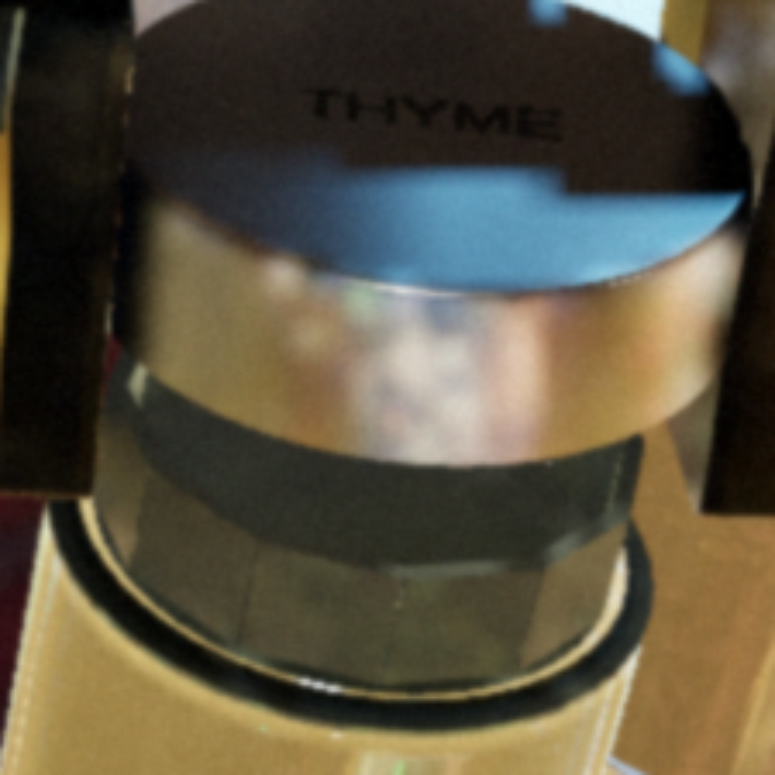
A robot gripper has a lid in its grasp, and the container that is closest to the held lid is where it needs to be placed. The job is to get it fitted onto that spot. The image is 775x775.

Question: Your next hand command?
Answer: Swing the lid's tail end 5° right, pivoting on its leading end. Shift the lid 1.6 mm to the far side. Then push it straight on.
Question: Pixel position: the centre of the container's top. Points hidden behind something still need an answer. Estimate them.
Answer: (378, 411)
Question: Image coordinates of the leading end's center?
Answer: (409, 283)
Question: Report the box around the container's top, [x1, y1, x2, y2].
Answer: [112, 263, 642, 579]
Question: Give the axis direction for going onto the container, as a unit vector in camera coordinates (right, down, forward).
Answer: [-0.17, 0.83, 0.53]
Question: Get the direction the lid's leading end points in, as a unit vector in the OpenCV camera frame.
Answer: [-0.08, 0.85, 0.53]
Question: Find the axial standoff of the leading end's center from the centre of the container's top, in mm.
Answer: 11.6 mm
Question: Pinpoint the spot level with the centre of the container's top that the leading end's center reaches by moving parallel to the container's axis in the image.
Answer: (377, 424)
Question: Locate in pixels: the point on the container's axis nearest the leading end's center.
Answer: (411, 271)
